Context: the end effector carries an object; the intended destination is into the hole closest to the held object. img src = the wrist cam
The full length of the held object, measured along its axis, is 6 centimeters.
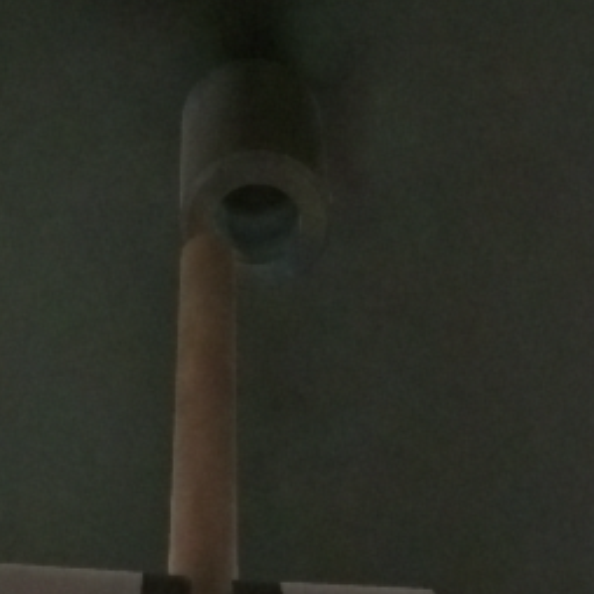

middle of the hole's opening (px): (256, 224)
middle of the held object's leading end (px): (208, 254)
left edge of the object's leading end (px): (181, 255)
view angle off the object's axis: 30.6°
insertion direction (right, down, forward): [0.01, -0.38, 0.92]
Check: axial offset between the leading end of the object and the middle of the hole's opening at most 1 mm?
no
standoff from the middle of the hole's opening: 12.1 mm
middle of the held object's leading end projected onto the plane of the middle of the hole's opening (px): (207, 152)
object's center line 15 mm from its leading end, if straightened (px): (209, 417)
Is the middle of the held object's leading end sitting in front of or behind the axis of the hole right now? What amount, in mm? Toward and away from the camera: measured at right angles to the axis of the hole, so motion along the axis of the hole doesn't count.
4.1 mm in front
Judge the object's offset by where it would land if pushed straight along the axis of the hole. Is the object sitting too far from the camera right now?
No
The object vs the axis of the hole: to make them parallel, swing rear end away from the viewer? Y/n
no
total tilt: 5.3°
